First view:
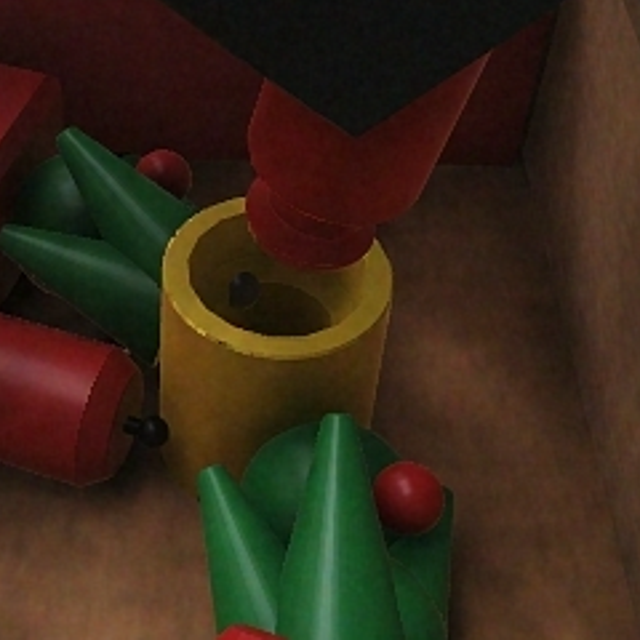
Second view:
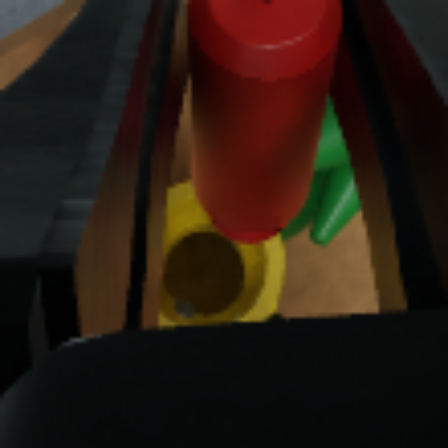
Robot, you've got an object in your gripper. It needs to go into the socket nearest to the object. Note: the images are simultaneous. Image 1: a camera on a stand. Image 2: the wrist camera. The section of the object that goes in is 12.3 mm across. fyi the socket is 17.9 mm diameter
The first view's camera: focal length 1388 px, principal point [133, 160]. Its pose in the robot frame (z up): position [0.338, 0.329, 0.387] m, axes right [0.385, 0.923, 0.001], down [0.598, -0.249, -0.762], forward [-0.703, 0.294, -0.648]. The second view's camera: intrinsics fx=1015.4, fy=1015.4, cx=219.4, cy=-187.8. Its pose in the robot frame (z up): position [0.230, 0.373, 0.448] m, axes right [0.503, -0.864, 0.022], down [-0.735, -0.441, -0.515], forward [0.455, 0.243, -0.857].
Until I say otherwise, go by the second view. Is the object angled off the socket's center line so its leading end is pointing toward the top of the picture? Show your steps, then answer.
Leading end at [248, 203]
50 mm back along its center line: [265, 9]
If it were straight, that would be at [272, 108]
The difference has a component of 102.2 px toward the top of the picture
At about 9.74 px/mm, that's 102.2 / 9.74 = 10.5 mm
Its upper end leans asin(10.5 / 50) = 12° that way, so its leading end points toward the bottom of the picture
Answer: No
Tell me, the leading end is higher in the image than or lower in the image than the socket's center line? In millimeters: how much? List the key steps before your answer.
Leading end at [248, 203], socket at [204, 261]
Gap along the axis ≈ 13.7 mm
Pushed straight in, it lands at [244, 220]
Its miss has a component of 41.1 px toward the top of the picture
Scale that way ≈ 7.17 px/mm
Offset = 41.1 / 7.17 = 5.7 mm
Answer: Higher, 5.7 mm
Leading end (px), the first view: [305, 228]
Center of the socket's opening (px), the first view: [278, 270]
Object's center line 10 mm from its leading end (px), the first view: [335, 156]
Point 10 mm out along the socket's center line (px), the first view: [284, 198]
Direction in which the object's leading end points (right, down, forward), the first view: [-0.17, 0.67, 0.73]
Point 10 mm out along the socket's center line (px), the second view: [205, 251]
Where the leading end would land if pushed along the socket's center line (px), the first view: [294, 328]
